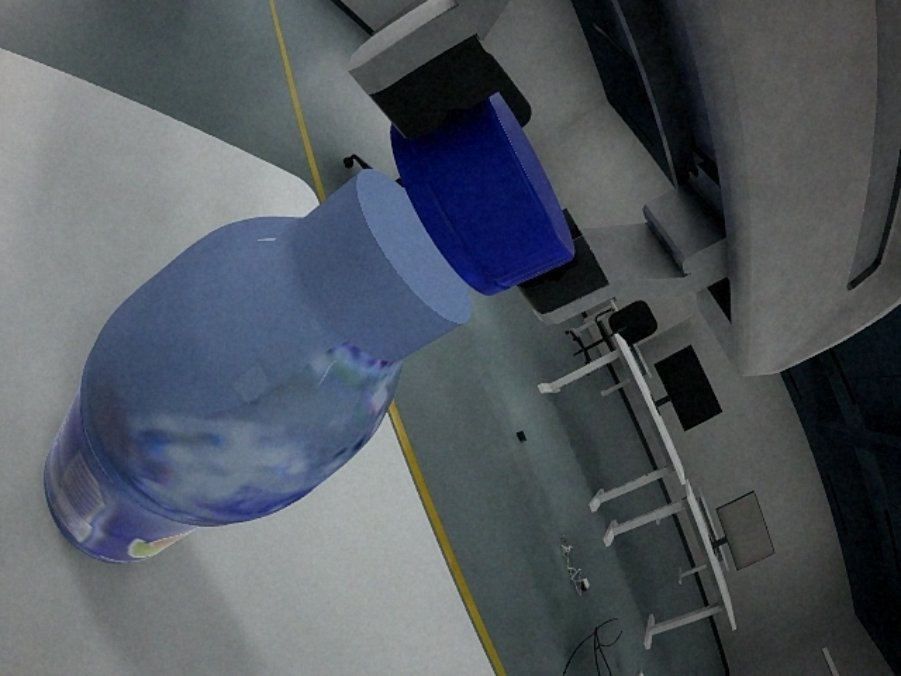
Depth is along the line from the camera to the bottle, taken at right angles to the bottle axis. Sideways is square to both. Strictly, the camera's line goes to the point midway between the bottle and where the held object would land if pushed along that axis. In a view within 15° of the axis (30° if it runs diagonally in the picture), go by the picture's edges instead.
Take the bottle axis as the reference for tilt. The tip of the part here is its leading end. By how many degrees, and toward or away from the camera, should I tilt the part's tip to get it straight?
3.6 degrees, toward the camera.
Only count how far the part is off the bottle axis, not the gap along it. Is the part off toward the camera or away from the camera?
away from the camera
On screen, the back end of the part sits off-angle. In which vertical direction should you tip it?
Up
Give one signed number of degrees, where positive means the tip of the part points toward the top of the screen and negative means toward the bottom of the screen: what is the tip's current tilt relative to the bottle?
6.6
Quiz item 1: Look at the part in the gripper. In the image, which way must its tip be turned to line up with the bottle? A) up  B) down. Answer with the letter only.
B
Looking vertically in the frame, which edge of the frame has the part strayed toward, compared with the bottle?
The top edge
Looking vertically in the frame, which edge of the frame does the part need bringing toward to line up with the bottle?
The bottom edge
